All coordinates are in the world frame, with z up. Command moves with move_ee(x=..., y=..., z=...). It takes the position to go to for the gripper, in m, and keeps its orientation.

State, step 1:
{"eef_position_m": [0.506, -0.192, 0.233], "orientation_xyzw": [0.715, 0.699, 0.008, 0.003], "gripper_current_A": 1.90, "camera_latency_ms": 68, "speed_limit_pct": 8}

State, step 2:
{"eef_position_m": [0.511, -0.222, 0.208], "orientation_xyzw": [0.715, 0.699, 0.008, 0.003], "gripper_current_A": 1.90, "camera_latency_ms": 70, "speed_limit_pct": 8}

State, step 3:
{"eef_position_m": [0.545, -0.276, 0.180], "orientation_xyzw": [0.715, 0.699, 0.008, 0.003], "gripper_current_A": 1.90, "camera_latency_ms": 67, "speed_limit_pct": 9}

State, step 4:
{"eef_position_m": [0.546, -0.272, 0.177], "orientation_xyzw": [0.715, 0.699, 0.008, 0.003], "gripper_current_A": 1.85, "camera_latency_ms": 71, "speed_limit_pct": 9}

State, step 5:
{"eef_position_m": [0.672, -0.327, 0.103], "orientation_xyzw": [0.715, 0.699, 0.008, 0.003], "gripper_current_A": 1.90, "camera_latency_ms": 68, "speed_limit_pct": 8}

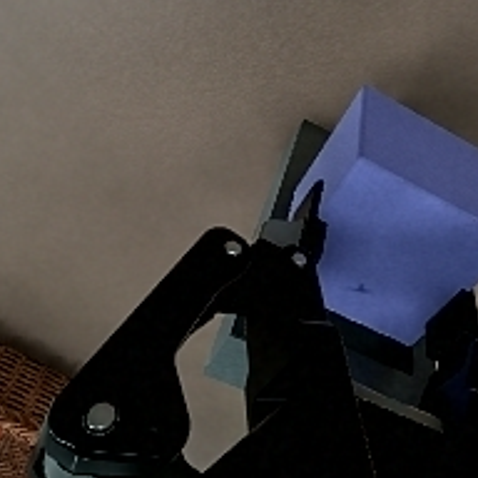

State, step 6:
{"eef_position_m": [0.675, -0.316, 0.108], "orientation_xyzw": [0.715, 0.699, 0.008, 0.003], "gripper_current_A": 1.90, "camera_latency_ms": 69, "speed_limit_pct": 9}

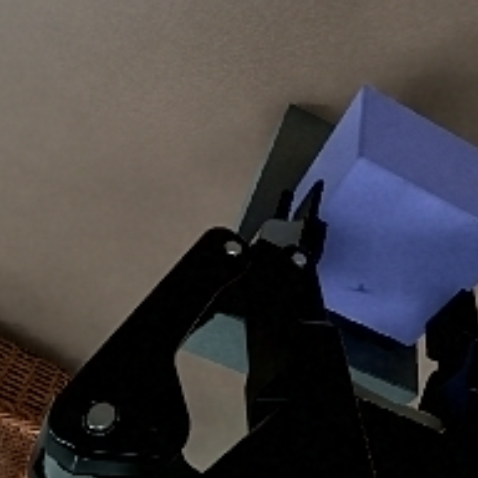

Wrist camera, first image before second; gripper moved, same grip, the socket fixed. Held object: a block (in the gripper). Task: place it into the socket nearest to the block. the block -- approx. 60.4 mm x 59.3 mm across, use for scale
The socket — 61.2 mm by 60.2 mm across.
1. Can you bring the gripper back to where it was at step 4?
move_ee(x=0.546, y=-0.272, z=0.177)
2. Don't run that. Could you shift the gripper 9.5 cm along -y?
move_ee(x=0.675, y=-0.411, z=0.108)
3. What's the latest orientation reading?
[0.715, 0.699, 0.008, 0.003]
